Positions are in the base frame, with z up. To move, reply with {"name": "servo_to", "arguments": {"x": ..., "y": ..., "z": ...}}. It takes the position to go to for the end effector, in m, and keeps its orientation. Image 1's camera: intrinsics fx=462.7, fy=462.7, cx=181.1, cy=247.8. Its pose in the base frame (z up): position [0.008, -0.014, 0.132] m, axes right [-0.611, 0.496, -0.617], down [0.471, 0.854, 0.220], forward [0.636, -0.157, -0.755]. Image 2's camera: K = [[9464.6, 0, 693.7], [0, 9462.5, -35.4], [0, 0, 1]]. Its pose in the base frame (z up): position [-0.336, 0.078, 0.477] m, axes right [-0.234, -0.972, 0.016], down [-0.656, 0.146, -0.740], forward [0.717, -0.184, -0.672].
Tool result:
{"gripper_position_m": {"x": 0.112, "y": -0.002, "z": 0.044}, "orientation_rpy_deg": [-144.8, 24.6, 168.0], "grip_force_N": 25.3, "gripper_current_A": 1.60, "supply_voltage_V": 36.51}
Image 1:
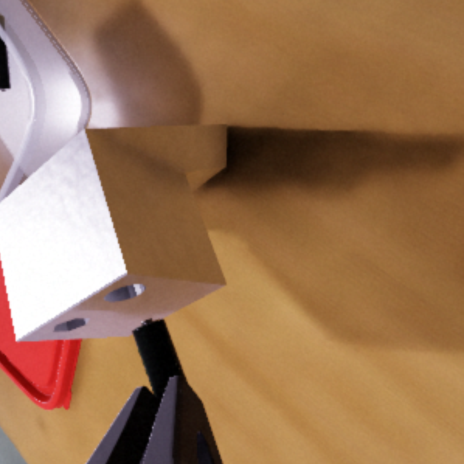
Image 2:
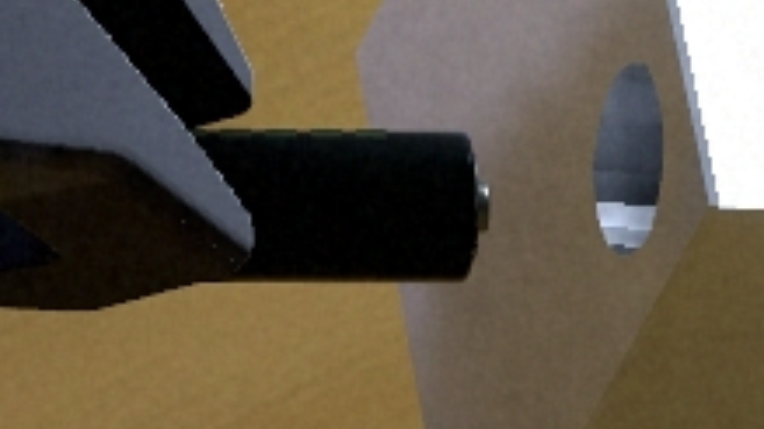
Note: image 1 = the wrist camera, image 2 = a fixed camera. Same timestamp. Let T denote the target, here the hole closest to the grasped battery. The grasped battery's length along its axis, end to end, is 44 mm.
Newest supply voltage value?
36.51 V
